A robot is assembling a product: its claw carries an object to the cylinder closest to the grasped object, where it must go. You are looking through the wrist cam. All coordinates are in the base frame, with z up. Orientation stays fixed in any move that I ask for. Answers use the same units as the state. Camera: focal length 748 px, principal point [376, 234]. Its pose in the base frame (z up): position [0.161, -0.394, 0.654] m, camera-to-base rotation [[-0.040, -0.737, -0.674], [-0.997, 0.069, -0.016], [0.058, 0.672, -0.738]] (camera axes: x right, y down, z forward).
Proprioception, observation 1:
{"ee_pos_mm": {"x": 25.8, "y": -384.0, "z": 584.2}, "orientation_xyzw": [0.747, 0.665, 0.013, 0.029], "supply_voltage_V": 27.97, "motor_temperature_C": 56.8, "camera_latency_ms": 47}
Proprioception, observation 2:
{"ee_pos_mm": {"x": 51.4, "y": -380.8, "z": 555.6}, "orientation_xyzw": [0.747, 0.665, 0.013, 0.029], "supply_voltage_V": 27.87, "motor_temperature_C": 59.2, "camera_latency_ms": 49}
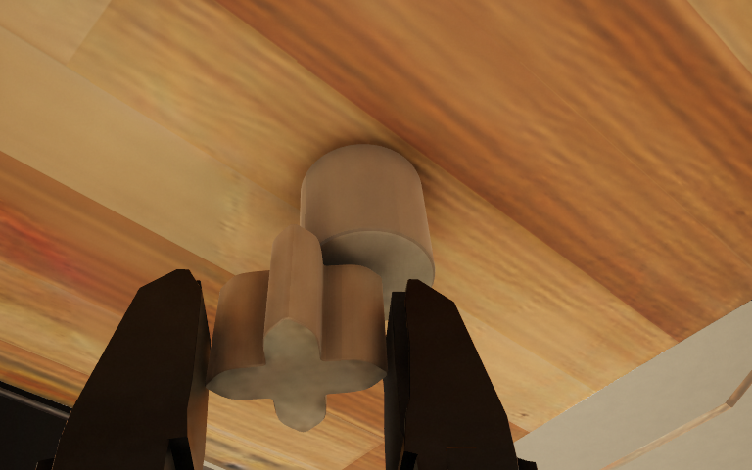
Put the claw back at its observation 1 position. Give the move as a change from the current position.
{"x": -25.6, "y": -3.2, "z": 28.6}
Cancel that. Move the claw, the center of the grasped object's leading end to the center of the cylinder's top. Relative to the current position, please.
{"x": -2.5, "y": -13.7, "z": -2.2}
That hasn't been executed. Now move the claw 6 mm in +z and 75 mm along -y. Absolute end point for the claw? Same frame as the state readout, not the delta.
{"x": 51.4, "y": -455.8, "z": 561.6}
